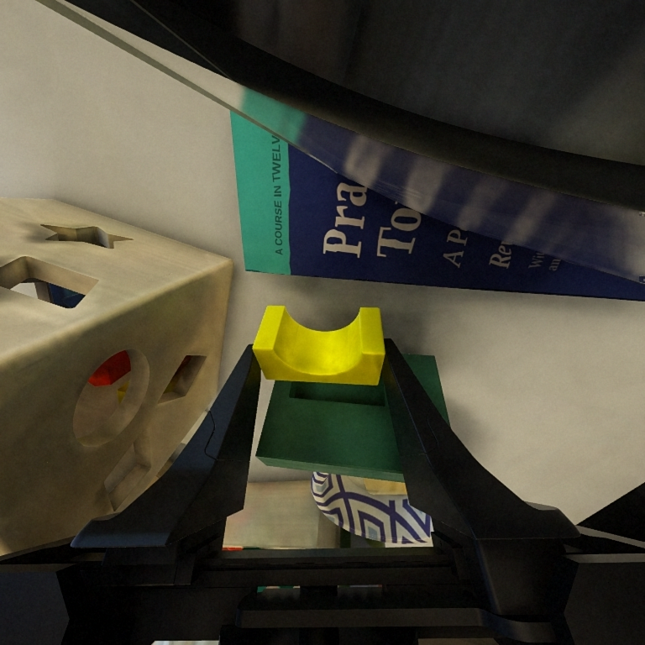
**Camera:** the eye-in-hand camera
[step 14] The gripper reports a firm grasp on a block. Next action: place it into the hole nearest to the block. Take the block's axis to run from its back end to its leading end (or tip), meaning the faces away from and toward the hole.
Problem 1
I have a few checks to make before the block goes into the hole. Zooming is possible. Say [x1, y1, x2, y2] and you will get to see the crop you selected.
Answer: [250, 260, 470, 480]
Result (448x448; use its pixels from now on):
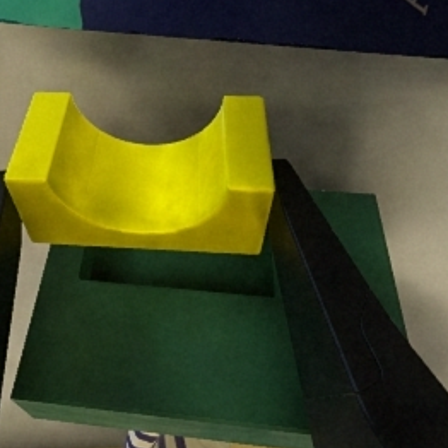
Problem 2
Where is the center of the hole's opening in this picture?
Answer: [182, 240]
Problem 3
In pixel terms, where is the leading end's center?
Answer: [147, 202]
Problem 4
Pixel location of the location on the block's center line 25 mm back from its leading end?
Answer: [142, 143]
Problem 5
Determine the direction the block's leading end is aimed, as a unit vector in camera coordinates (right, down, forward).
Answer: [0.05, 0.69, 0.72]
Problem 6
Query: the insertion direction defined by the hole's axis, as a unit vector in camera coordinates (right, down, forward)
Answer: [0.05, 0.65, 0.76]
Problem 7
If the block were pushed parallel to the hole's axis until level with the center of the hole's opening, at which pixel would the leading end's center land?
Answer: [151, 243]
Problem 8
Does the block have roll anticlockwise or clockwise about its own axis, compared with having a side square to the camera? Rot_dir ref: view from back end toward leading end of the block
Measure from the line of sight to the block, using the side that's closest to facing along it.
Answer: clockwise
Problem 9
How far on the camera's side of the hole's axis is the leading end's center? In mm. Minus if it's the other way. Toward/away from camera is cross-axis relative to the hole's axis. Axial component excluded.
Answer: 0.8
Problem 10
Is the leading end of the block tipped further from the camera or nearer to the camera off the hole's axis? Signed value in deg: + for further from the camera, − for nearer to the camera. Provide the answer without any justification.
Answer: -3
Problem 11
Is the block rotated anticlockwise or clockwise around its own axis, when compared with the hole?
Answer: anticlockwise
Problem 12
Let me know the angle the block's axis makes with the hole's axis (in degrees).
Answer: 3 degrees
